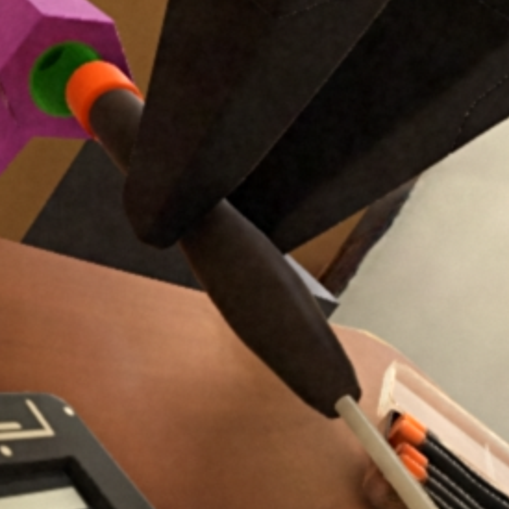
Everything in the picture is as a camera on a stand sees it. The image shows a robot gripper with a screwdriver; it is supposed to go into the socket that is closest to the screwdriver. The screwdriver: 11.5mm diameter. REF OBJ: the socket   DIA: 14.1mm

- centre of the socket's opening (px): (68, 79)
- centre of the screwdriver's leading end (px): (93, 88)
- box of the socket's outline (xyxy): [32, 44, 102, 113]
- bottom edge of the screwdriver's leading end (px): (92, 117)
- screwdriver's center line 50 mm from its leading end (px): (205, 226)
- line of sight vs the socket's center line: 26.0 deg
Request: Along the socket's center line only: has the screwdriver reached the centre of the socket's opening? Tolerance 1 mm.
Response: no
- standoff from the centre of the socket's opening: 6.8 mm
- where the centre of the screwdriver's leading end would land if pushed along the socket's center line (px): (82, 76)
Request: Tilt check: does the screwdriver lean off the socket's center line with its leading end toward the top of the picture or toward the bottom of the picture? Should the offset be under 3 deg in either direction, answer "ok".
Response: ok
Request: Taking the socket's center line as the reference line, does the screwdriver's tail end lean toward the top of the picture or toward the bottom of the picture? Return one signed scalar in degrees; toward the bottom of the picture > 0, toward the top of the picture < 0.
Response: 1.1
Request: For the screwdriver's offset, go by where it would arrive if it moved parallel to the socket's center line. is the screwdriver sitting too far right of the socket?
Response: yes
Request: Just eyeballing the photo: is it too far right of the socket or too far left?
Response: It's too far right.
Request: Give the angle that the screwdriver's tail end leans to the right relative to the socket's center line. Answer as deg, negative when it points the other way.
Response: -1.1
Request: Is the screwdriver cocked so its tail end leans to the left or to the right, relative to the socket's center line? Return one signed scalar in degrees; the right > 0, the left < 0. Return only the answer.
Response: -1.1
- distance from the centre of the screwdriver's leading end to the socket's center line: 2.9 mm
